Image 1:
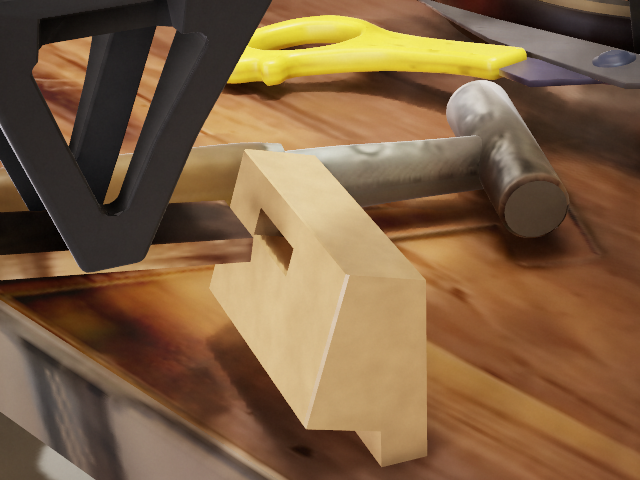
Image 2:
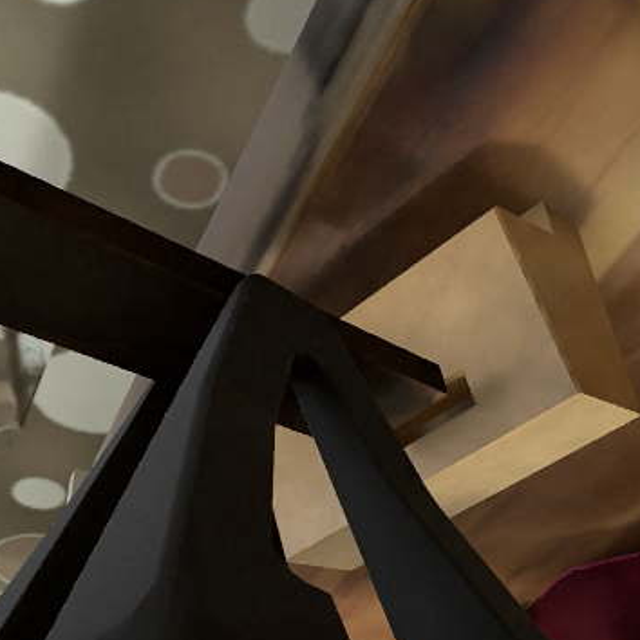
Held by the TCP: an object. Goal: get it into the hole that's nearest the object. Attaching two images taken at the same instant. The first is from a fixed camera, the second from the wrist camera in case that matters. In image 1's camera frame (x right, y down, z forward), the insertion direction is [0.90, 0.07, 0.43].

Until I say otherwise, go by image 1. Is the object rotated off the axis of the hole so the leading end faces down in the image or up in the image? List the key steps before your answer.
Leading end at (238, 230)
50 mm back along its center line: (26, 243)
If it were straight, that would be at (29, 214)
The difference has a component of 29.1 px down in the image
At about 4.55 px/mm, that's 29.1 / 4.55 = 6.4 mm
Its rear end leans asin(6.4 / 50) = 7° that way, so its leading end points up in the image
=> up

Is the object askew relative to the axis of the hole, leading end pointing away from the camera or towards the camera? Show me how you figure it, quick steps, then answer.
Leading end at (238, 230)
50 mm back along its center line: (26, 243)
If it were straight, that would be at (29, 214)
The difference has a component of 2.3 px away from the camera
At about 1.36 px/mm, that's 2.3 / 1.36 = 1.7 mm
Its rear end leans asin(1.7 / 50) = 2° that way, so its leading end points towards the camera
=> towards

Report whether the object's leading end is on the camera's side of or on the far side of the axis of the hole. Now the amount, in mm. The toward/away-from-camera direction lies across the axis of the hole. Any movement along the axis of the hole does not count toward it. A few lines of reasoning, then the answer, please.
Image 1: leading end at (238, 230), hole at (273, 241)
Image 2: leading end at (398, 410), hole at (420, 416)
Let g be the gap along the axis, d the offset away from image 1's camera, and s the offset downward in image 1
s ≈ -1.9 mm
In image 1 it looks 8.2 mm out along the axis: 0.91 g + 0.41 d = 8.2
In image 2 it looks 0.1 mm across the axis (down is positive): -0.91 d - 0.42 s = 0.1
Solving: g = 8.7 mm, d = 0.8 mm
=> far side, 0.8 mm

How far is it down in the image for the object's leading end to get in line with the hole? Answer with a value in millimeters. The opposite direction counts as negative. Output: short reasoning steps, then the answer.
Leading end at (238, 230), hole at (273, 241)
Gap along the axis ≈ 8.6 mm
Pushed straight in, it lands at (272, 233)
Its miss has a component of 8.4 px up in the image
Scale that way ≈ 4.31 px/mm
Offset = 8.4 / 4.31 = 1.9 mm
=> 1.9

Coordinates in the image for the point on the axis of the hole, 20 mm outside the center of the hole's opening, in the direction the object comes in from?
(193, 235)

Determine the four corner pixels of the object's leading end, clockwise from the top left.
(224, 200), (255, 237), (253, 261), (221, 223)

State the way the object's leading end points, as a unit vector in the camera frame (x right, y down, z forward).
[0.92, -0.06, 0.40]

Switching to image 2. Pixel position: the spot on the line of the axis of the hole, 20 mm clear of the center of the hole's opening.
(345, 394)

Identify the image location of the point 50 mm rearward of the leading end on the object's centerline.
(164, 313)

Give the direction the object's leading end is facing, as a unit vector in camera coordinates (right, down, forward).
[0.78, 0.35, 0.52]

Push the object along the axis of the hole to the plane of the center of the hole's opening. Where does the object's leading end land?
(429, 419)
